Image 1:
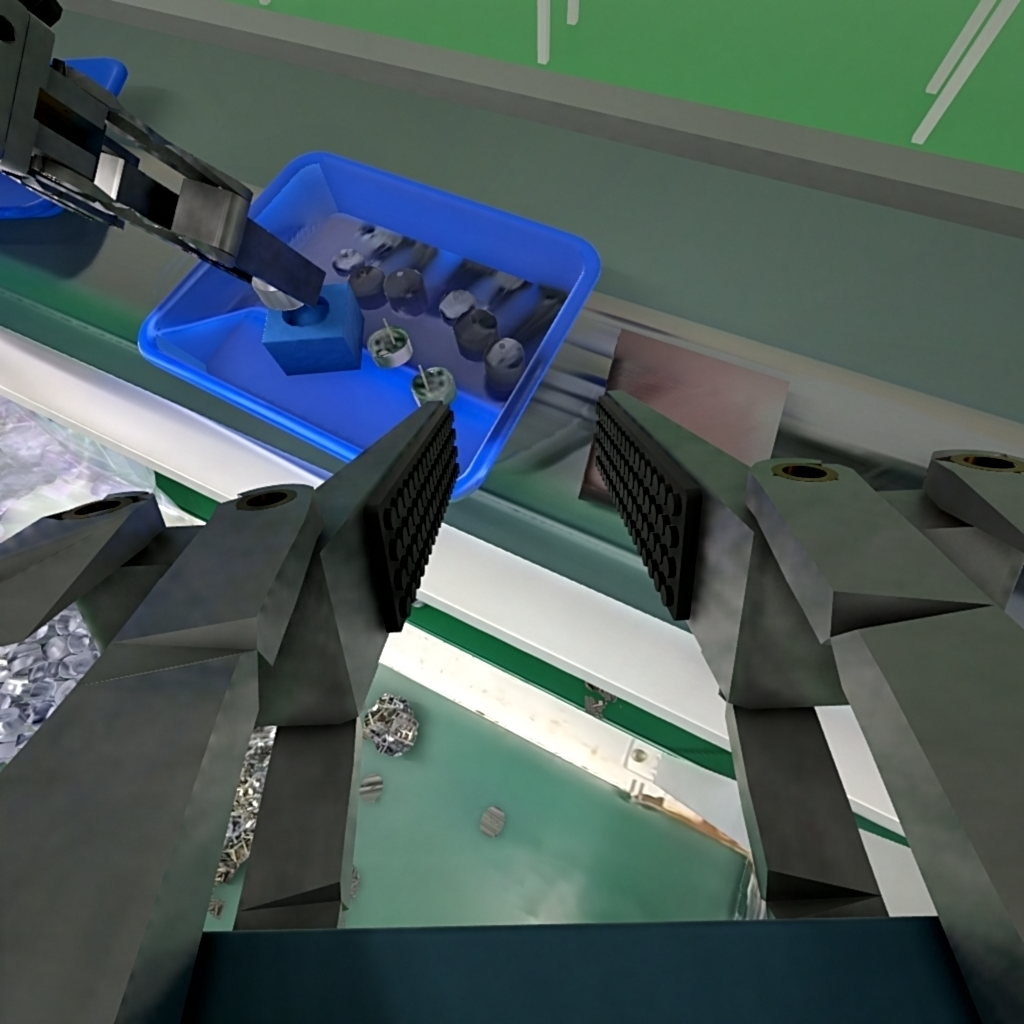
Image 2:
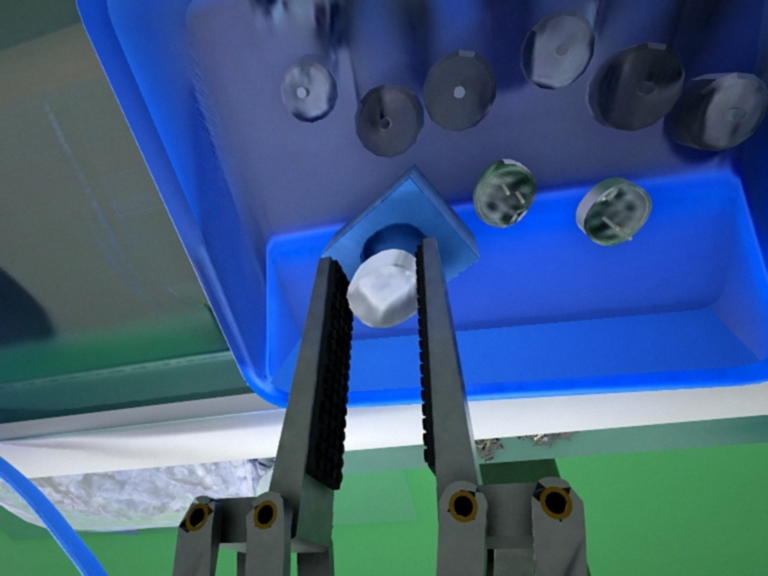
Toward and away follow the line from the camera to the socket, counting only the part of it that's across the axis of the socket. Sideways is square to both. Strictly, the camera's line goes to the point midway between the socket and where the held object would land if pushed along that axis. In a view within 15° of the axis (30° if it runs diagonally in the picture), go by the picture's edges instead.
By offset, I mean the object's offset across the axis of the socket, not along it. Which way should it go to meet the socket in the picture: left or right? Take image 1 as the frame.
Right
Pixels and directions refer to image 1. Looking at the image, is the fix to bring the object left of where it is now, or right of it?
The fix is to bring it right.
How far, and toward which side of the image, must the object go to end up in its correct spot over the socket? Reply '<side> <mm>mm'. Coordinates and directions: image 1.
right 5mm
